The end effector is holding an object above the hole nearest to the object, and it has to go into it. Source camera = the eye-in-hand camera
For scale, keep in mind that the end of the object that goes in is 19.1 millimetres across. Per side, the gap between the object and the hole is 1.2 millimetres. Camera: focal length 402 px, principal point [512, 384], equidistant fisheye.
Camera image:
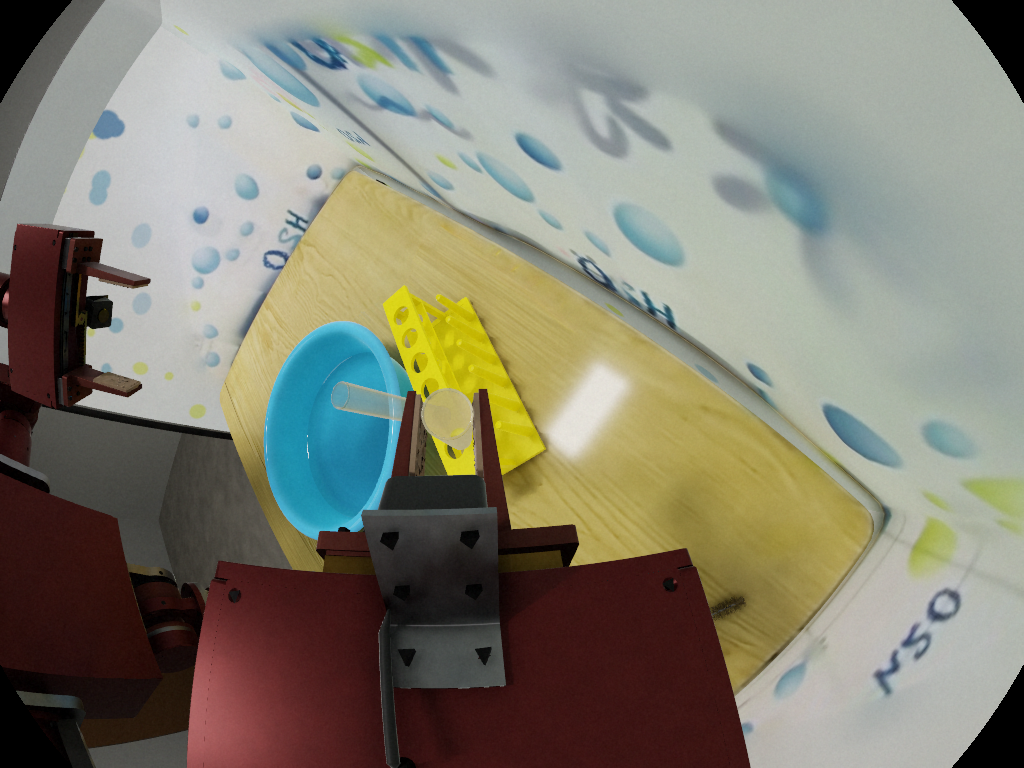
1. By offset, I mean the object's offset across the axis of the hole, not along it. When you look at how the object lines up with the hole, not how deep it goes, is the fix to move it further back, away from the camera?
Yes
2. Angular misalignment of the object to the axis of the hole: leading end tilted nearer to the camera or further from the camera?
further
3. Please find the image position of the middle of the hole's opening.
[454, 447]
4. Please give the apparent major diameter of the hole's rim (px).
24
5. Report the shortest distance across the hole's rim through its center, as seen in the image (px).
20
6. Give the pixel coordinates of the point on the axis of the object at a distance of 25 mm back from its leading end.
[459, 437]
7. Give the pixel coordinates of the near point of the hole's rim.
[464, 448]
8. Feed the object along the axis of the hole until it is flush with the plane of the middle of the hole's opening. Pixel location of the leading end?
[466, 439]
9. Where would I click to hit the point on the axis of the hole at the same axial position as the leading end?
[448, 446]
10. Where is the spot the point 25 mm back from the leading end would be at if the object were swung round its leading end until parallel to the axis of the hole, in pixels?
[443, 436]
